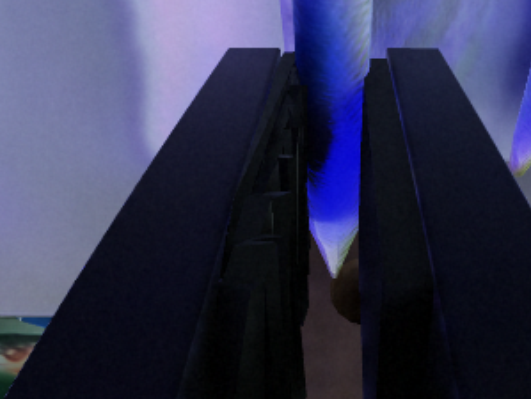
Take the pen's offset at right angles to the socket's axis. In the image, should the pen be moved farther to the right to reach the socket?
Yes
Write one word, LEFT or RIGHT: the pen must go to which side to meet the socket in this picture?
RIGHT
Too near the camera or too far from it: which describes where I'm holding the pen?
Too far from it.
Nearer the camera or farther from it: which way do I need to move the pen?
Nearer the camera.
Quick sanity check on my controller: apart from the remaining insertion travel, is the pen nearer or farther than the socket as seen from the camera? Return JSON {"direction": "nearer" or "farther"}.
{"direction": "farther"}
